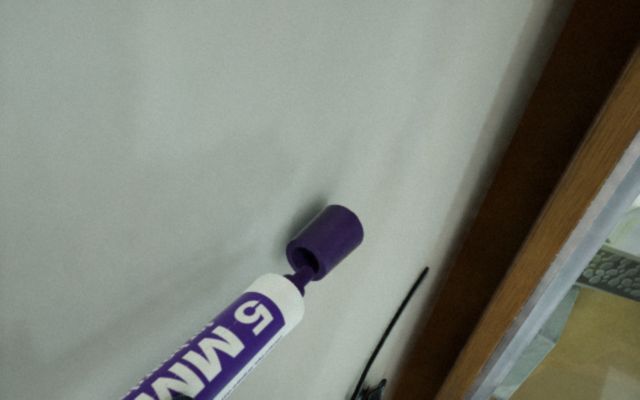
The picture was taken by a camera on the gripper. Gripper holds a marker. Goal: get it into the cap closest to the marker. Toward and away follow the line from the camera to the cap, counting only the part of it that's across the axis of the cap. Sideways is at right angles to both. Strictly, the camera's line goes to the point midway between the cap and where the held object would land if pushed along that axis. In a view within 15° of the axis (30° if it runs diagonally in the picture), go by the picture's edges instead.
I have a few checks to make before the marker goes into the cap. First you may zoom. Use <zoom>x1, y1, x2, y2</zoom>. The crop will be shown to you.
<zoom>250, 220, 400, 370</zoom>
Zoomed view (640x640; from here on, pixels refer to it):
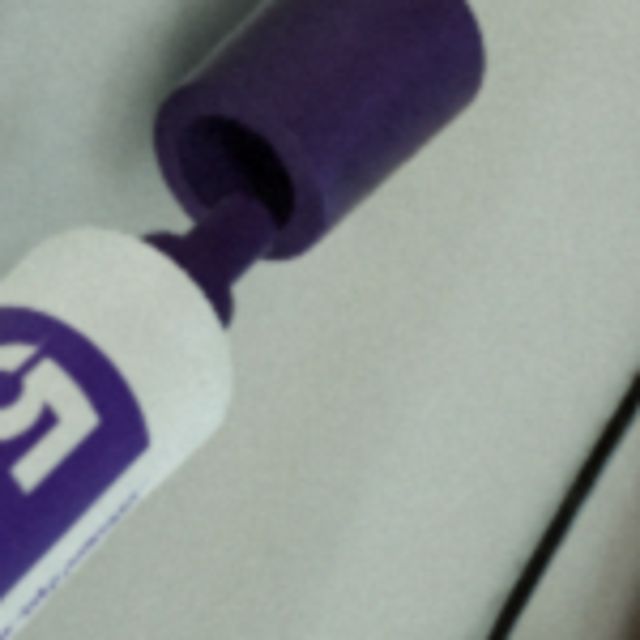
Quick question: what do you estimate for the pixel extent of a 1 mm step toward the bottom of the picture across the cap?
12.7
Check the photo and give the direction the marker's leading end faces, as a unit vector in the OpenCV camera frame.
[0.46, -0.35, 0.82]
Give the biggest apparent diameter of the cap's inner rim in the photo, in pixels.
142 px
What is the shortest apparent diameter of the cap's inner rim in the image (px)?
90 px
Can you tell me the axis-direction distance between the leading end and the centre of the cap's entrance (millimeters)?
7.9 mm
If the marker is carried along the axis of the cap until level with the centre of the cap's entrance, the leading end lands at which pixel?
[317, 155]
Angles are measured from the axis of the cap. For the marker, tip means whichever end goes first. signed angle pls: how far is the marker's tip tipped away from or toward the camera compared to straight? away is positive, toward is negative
+10°
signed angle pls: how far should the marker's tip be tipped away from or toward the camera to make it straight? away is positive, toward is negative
-10°
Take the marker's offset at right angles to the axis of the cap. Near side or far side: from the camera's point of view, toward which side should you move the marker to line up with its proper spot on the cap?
Far side
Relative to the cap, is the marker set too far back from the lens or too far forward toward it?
Too far forward toward the lens, 8.9 mm.
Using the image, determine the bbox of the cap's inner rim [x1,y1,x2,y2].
[177, 114, 294, 235]
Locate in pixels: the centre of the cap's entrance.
[235, 175]
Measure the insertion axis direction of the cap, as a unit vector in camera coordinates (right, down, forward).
[0.55, -0.45, 0.70]
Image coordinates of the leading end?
[259, 211]
